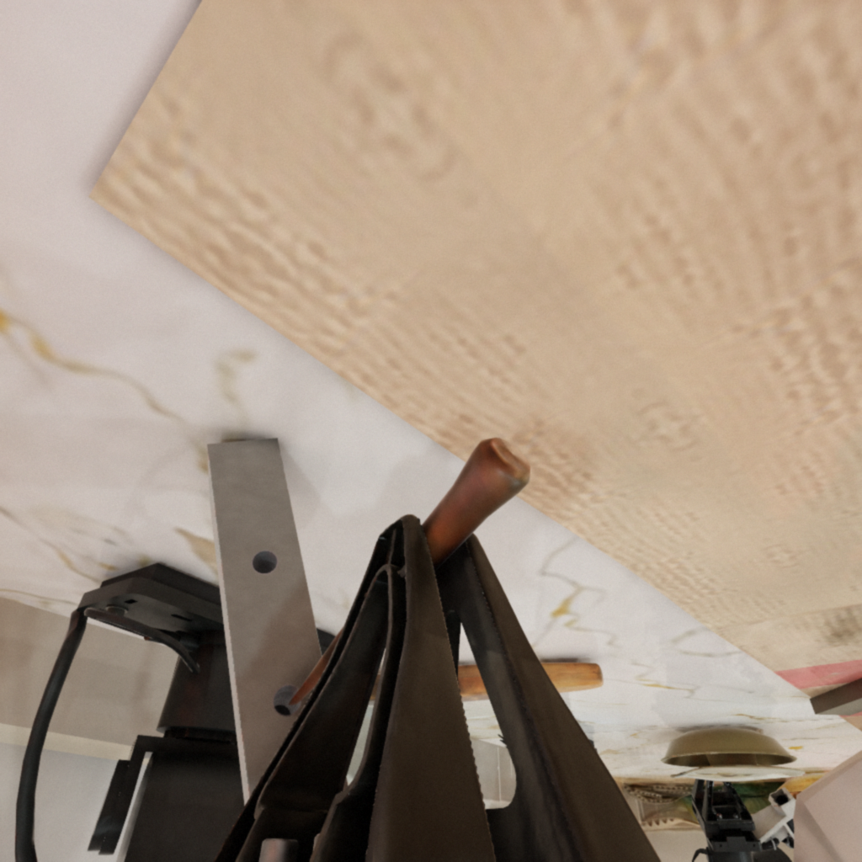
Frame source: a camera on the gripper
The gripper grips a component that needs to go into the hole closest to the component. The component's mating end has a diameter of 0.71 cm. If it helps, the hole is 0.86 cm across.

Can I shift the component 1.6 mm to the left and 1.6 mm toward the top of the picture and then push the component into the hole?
No. Tilt the component's rear end 17 deg to the left and 19 deg toward the bottom of the picture, pivoting on its leading end. Then make that move, and guide it straight in.
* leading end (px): (292, 704)
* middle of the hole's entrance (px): (287, 700)
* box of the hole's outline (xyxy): [273, 685, 301, 715]
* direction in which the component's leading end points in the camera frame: [-0.56, 0.72, 0.41]
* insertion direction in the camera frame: [-0.30, 0.58, 0.76]
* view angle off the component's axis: 36 deg
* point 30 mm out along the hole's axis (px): (297, 679)
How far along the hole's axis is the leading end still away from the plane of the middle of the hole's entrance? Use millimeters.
Unclear from nearly end-on: probably 0 to 14 mm. A side view would help.
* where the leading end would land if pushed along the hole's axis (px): (291, 705)
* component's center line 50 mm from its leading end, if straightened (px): (313, 665)
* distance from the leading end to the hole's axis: 2.2 mm
